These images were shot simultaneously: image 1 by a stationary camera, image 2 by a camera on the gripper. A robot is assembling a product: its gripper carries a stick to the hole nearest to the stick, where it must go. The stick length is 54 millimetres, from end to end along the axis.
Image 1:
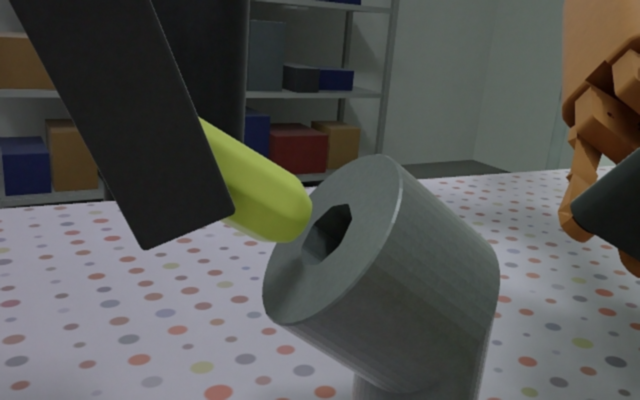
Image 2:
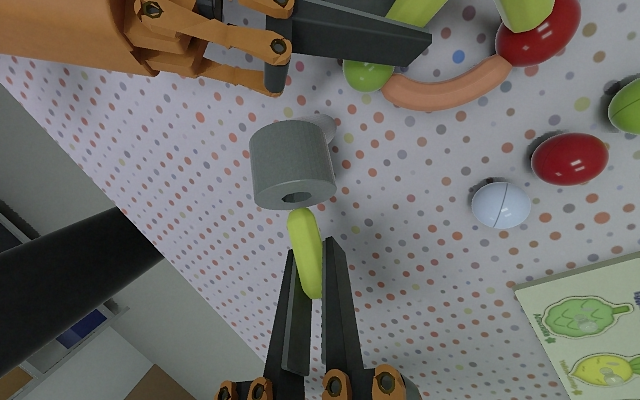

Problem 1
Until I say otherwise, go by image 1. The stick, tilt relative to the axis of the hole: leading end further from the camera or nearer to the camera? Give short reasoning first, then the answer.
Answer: If it were straight, the stick would be seen about 67° from end-on
It's seen about 64° from end-on
Its back end leans 67 - 64 = 3° nearer to the camera, so its leading end points further from the camera
So: further

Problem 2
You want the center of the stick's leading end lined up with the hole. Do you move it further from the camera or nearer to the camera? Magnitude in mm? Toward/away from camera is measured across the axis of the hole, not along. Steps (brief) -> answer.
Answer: Image 1: leading end at (298, 221), hole at (325, 234)
Image 2: leading end at (298, 210), hole at (296, 197)
Let g be the gap along the axis, d the offset away from image 1's camera, and s the offset downward in image 1
s ≈ 1.4 mm
In image 1 it looks 7.6 mm out along the axis: 0.9 g + 0.44 d = 7.6
In image 2 it looks -0.1 mm across the axis (right is positive): -0.81 d + 0.58 s = -0.1
Solving: g = 7.9 mm, d = 1.1 mm
So: nearer, 1.1 mm

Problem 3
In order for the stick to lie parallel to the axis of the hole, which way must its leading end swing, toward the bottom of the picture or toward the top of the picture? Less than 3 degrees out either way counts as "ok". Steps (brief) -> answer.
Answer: Leading end at (298, 221)
20 mm back along its center line: (234, 185)
If it were straight, that would be at (238, 177)
The difference has a component of 8.4 px toward the bottom of the picture
At about 4.07 px/mm, that's 8.4 / 4.07 = 2.1 mm
Its back end leans asin(2.1 / 20) = 6° that way, so its leading end points toward the top of the picture
So: down
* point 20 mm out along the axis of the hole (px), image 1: (267, 191)
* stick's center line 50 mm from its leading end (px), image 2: (319, 290)
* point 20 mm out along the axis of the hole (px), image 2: (301, 227)
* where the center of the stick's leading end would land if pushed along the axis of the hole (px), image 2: (296, 198)
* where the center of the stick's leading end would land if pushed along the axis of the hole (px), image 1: (320, 237)
